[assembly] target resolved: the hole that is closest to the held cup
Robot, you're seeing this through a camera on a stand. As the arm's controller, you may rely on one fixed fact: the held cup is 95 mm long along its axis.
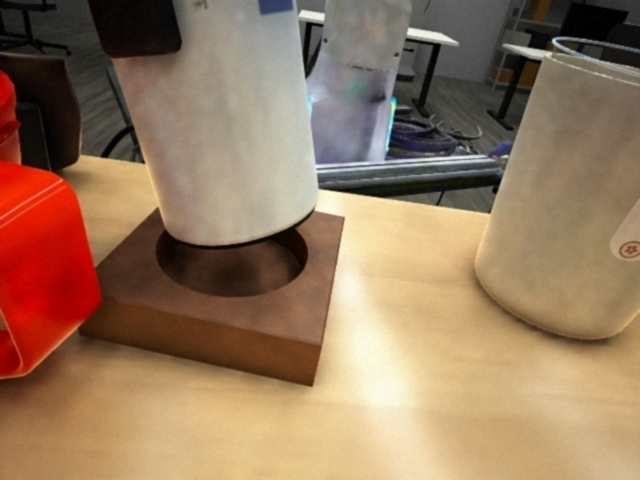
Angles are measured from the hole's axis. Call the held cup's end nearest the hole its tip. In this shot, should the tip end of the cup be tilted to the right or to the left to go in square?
It should be tilted to the left.
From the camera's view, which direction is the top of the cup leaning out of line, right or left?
Left
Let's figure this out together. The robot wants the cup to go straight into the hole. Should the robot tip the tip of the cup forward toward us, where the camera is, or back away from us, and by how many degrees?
Back away from us, 6 degrees.
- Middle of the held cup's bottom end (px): [245, 212]
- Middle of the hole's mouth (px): [235, 245]
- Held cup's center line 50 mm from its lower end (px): [218, 92]
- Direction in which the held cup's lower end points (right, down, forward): [0.12, 0.88, 0.46]
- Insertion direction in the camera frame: [-0.16, 0.84, 0.52]
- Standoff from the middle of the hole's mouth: 17.0 mm
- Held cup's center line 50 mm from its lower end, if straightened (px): [254, 95]
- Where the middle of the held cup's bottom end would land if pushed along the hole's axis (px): [242, 244]
